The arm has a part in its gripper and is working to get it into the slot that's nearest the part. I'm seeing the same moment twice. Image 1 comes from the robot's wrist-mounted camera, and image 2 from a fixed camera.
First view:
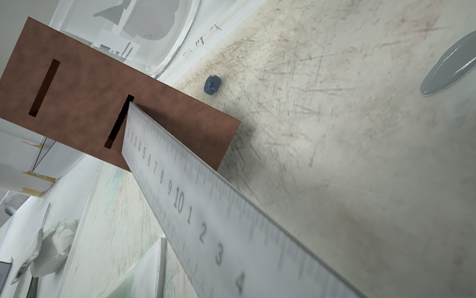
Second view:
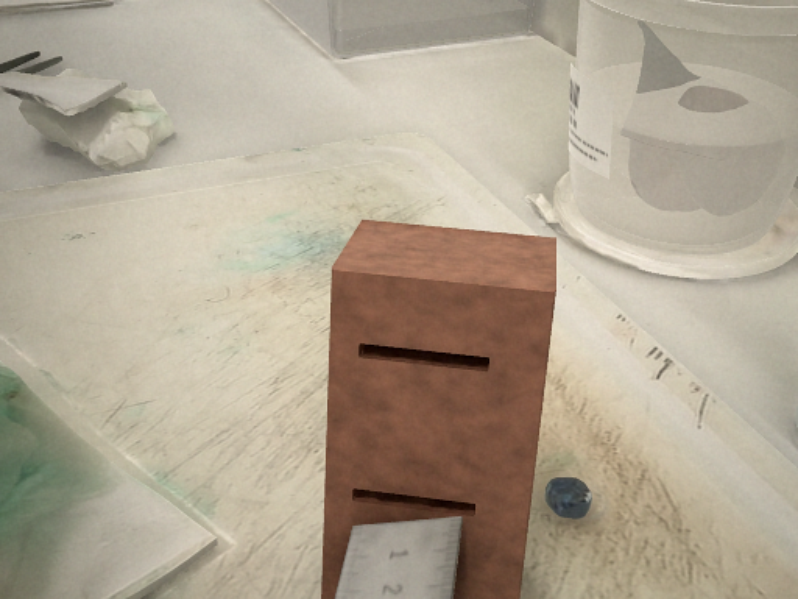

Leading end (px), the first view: [126, 127]
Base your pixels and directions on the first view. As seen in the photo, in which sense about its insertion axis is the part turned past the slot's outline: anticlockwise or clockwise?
anticlockwise
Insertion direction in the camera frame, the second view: [0.14, -0.35, 0.93]
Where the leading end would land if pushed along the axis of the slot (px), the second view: [408, 518]
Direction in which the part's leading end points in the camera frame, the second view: [0.14, -0.51, 0.85]
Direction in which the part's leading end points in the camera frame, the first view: [-0.38, -0.23, 0.90]
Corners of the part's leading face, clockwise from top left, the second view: [353, 525], [461, 515], [462, 519], [354, 528]
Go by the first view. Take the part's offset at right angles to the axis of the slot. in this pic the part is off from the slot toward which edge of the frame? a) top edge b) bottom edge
b
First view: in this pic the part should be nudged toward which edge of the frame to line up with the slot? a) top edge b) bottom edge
a
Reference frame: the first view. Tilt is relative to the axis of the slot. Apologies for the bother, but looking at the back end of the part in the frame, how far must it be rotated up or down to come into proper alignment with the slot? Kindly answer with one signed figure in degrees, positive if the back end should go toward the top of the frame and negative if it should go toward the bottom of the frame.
+4°
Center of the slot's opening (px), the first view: [119, 121]
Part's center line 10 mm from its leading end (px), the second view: [400, 555]
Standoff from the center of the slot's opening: 1.7 mm
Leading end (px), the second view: [407, 522]
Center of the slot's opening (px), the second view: [413, 502]
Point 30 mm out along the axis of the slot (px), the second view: [393, 585]
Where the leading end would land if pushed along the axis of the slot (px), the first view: [126, 127]
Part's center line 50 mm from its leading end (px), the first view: [145, 152]
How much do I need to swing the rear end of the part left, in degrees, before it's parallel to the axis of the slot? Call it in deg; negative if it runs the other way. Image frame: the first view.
+9
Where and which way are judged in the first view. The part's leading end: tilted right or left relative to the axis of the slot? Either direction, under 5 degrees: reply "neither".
Left
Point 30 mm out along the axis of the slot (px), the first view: [115, 129]
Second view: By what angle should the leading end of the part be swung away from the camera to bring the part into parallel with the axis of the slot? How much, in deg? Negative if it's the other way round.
+10
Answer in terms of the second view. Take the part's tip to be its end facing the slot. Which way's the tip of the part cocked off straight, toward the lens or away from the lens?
Toward
